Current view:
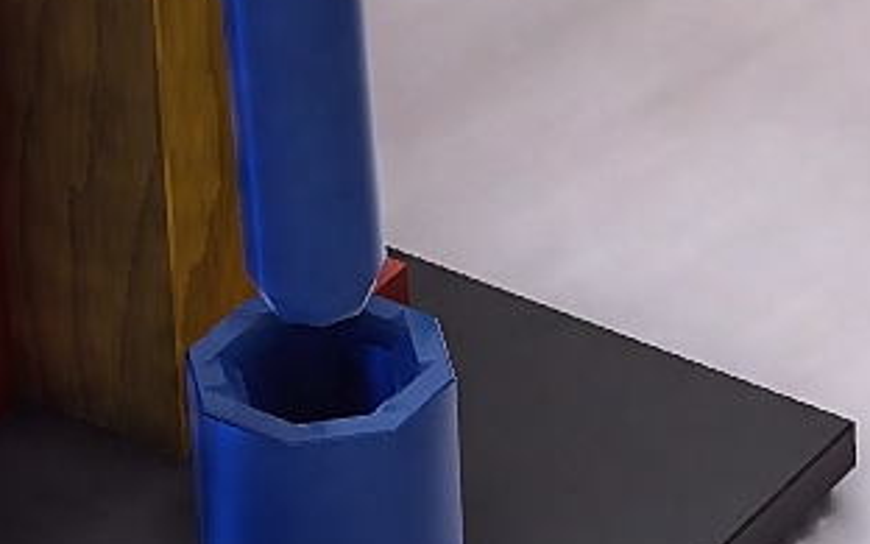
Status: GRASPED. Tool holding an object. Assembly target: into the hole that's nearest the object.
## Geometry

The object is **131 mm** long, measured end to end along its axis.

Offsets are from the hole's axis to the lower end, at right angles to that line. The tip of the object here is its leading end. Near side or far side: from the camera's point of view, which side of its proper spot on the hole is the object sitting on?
Near side
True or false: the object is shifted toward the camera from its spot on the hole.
True
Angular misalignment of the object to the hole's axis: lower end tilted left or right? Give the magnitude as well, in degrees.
1.5° right
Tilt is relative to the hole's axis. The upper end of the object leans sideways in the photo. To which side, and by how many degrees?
Left, 1.5°
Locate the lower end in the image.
[319, 298]
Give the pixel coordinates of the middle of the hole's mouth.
[319, 363]
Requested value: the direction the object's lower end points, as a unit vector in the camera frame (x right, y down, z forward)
[0.03, 0.81, 0.59]
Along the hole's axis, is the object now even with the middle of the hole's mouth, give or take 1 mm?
no
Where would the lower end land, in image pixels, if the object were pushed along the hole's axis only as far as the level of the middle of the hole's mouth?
[324, 401]
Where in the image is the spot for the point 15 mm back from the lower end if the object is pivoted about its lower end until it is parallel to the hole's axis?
[309, 120]
